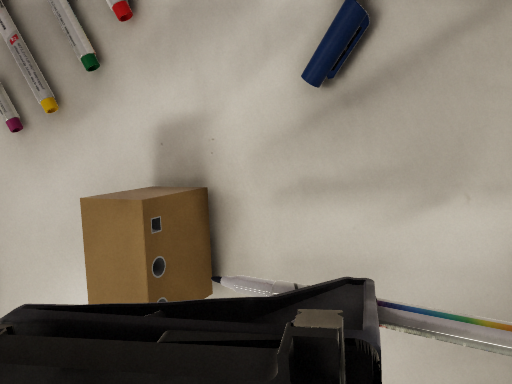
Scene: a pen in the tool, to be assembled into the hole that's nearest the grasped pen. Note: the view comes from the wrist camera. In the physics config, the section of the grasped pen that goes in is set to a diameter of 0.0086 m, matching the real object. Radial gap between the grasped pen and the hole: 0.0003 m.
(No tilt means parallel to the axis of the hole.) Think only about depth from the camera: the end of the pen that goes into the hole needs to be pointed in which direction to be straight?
Toward the camera
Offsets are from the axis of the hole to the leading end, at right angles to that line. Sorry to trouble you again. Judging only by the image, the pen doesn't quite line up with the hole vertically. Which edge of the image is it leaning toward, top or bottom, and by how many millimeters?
Bottom, 2.4 mm
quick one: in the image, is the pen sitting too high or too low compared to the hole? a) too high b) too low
b
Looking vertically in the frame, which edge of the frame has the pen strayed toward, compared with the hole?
The bottom edge
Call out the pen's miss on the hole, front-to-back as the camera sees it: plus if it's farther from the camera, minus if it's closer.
+1.3 mm
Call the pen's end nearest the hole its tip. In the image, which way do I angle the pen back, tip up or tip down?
Tip down
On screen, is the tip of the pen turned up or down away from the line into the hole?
up
